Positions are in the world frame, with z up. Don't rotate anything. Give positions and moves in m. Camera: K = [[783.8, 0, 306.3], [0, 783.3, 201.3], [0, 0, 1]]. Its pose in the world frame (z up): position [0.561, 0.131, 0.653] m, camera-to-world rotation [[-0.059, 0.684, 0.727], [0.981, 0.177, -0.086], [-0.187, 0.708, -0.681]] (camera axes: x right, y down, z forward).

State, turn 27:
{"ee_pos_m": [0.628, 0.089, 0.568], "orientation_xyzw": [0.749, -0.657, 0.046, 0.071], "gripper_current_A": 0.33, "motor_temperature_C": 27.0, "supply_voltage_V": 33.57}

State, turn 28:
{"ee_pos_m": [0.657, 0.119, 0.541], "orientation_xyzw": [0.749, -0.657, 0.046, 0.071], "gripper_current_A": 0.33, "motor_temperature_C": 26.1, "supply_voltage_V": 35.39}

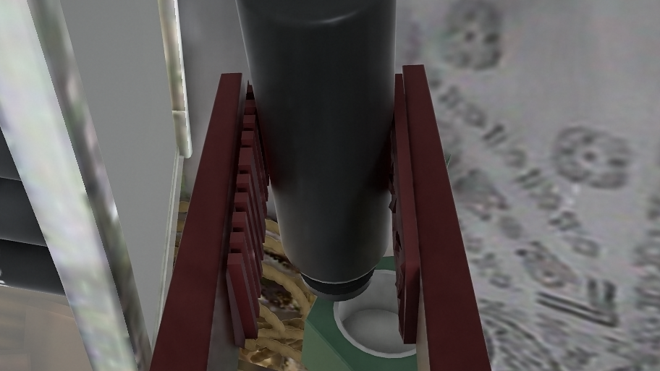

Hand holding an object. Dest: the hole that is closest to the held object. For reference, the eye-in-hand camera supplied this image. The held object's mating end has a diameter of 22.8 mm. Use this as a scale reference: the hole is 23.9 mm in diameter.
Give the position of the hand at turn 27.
[0.628, 0.089, 0.568]

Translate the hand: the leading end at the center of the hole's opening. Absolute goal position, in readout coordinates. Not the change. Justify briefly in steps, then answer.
Now at [0.657, 0.119, 0.541]
Move by [0.016, 0.013, -0.003]
x: 0.657 + 0.016 = 0.673
y: 0.119 + 0.013 = 0.132
z: 0.541 - 0.003 = 0.538
Answer: [0.673, 0.132, 0.538]
